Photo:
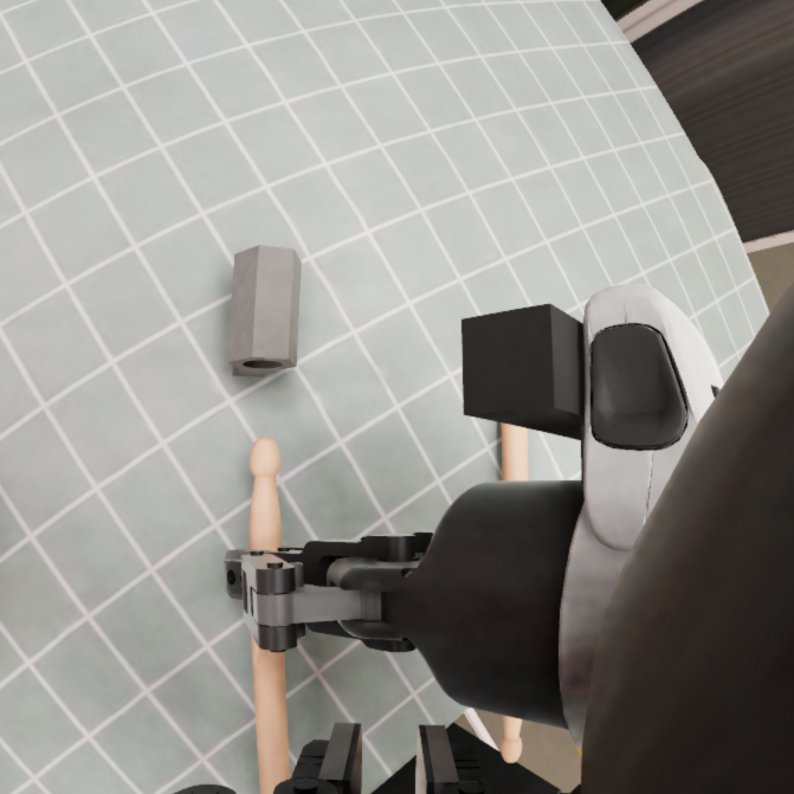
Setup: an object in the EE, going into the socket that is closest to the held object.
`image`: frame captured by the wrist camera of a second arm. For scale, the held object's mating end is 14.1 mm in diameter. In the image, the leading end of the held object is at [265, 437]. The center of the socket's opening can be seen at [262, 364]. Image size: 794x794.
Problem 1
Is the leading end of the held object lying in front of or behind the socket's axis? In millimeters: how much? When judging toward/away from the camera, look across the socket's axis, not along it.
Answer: Unclear from this view: somewhere between 7.0 mm in front and 4.0 mm behind. I'd look again from closer, or from another side.
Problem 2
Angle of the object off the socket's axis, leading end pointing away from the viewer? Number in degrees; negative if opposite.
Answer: 0
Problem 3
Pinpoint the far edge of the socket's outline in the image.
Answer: [262, 368]
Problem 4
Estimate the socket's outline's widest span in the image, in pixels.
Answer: 40
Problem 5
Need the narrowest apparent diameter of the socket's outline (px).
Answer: 8
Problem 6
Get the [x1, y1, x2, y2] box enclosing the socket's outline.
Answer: [242, 360, 282, 368]
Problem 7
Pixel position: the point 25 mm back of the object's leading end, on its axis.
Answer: [264, 492]
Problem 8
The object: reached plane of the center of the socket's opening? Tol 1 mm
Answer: No
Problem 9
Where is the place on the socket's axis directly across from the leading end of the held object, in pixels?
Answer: [260, 437]
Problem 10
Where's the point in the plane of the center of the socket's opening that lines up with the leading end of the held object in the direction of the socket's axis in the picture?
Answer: [267, 364]
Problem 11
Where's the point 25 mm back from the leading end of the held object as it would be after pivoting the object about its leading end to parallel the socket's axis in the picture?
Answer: [264, 492]
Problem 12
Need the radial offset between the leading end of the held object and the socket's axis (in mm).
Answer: 2.5
